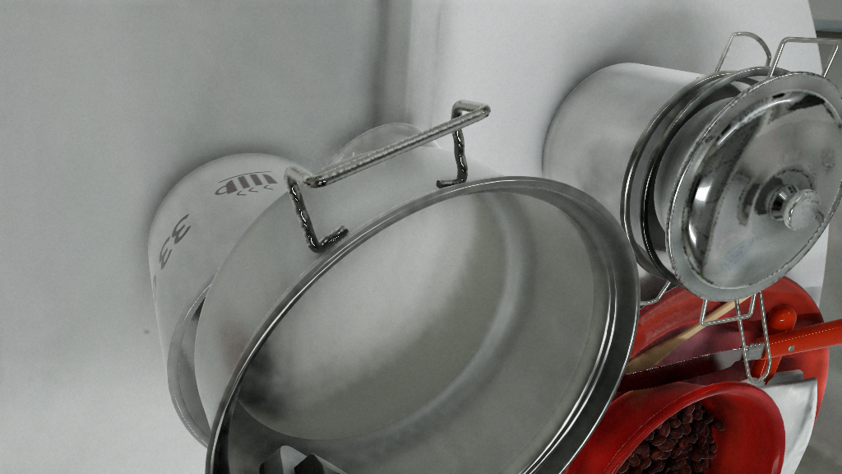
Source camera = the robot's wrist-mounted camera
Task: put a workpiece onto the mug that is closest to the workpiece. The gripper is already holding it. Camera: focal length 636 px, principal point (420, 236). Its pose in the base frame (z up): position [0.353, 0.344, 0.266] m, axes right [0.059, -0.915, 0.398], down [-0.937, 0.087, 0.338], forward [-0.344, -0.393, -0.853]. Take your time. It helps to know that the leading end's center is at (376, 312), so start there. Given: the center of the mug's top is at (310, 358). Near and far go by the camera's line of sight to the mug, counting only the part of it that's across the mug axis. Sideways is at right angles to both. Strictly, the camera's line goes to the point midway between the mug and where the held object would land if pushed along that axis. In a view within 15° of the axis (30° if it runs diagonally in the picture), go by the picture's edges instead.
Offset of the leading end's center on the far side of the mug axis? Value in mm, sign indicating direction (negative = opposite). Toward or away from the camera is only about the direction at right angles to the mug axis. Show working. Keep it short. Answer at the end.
Leading end at (376, 312), mug at (310, 358)
Gap along the axis ≈ 31.3 mm
Pushed straight on, it lands at (339, 265)
Its miss has a component of 63.5 px to the near side
Scale that way ≈ 2.9 px/mm
Offset = 63.5 / 2.9 = 21.9 mm
=> -21.9
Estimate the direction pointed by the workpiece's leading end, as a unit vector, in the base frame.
[0.11, 0.12, -0.99]
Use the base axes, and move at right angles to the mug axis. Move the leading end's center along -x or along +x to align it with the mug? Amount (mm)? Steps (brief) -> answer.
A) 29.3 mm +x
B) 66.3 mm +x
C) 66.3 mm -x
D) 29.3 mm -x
Move right ≈ -21.4 mm, along [0.47, -0.88, 0.00]
Move to the far side ≈ 21.9 mm, along [-0.88, -0.47, 0.00]
x: -21.4 × 0.47 + 21.9 × -0.88 = -29.3 mm
=> D
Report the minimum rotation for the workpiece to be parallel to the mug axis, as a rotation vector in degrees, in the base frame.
[-7, 6, 0]
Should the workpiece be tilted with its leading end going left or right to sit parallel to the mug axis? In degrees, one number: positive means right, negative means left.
3
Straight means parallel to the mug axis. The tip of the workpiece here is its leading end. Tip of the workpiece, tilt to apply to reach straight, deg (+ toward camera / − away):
-9°
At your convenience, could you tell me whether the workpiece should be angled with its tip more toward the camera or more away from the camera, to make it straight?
Away
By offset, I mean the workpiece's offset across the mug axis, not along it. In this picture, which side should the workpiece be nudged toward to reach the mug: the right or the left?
It should be nudged toward the left.
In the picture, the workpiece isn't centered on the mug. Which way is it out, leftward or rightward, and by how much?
Rightward, 21.4 mm
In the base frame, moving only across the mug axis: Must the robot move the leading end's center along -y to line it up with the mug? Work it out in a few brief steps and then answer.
Move right ≈ -21.4 mm, along [0.47, -0.88, 0.00]
Move to the far side ≈ 21.9 mm, along [-0.88, -0.47, 0.00]
y: -21.4 × -0.88 + 21.9 × -0.47 = 8.5 mm
=> No
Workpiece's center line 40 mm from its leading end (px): (464, 415)
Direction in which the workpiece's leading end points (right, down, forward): [-0.50, -0.43, 0.76]
